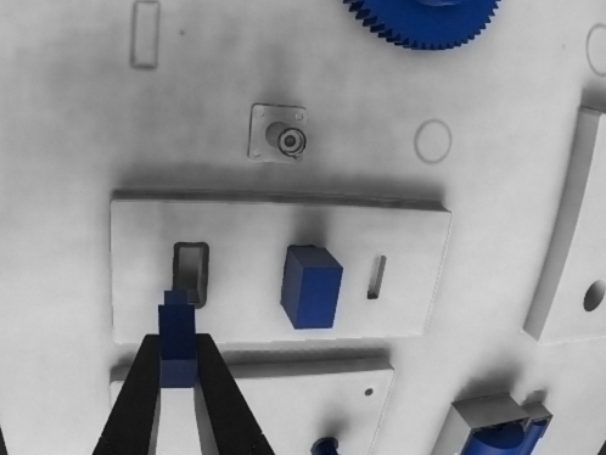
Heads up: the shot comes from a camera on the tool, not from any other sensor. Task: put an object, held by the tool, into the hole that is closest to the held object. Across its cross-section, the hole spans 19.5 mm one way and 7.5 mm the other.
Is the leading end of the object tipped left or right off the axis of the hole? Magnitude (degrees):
2.9 degrees right
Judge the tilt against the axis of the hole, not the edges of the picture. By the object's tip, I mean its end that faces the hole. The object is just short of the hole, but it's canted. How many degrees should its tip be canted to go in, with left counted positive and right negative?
+2.9°
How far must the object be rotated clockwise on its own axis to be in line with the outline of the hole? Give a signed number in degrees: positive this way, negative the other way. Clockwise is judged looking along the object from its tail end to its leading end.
1.5
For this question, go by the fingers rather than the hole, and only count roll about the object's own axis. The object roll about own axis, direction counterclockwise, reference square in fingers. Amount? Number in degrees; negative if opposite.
1.1
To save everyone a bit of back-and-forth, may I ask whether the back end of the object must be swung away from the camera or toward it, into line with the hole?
Toward
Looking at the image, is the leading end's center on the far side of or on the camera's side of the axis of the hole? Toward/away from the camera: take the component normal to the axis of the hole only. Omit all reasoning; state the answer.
far side
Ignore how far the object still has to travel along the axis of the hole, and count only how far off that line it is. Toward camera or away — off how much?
7.3 mm away from the camera.
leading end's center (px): [175, 316]
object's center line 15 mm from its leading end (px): [176, 347]
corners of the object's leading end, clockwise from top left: [163, 290], [187, 290], [186, 340], [164, 341]
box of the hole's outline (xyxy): [177, 247, 203, 303]
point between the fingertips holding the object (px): [173, 343]
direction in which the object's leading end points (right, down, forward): [-0.10, -0.48, 0.87]
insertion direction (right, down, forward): [-0.14, -0.41, 0.90]
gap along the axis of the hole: 11.0 mm
